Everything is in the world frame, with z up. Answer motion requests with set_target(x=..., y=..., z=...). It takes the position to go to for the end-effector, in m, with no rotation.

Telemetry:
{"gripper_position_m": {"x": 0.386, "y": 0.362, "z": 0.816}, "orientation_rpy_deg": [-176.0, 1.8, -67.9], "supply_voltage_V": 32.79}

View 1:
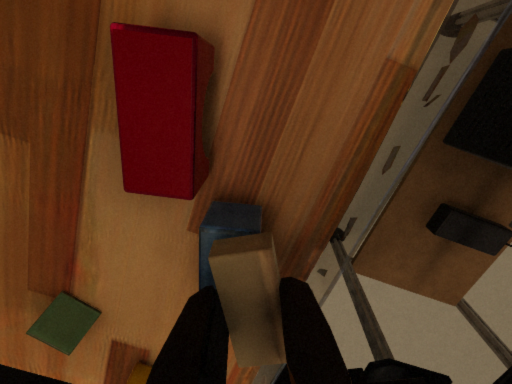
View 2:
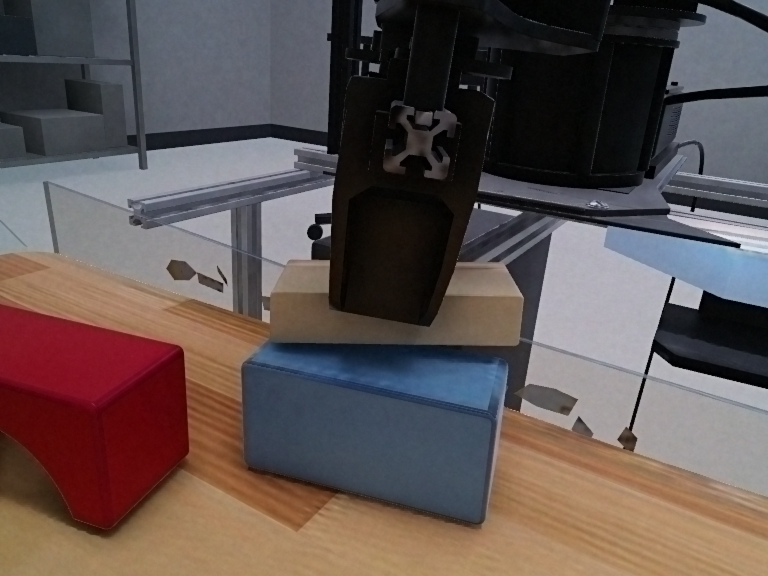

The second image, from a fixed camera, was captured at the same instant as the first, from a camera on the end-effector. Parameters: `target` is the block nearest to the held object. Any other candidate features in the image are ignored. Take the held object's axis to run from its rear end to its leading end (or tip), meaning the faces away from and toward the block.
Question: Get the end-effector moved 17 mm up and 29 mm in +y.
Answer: set_target(x=0.386, y=0.391, z=0.833)
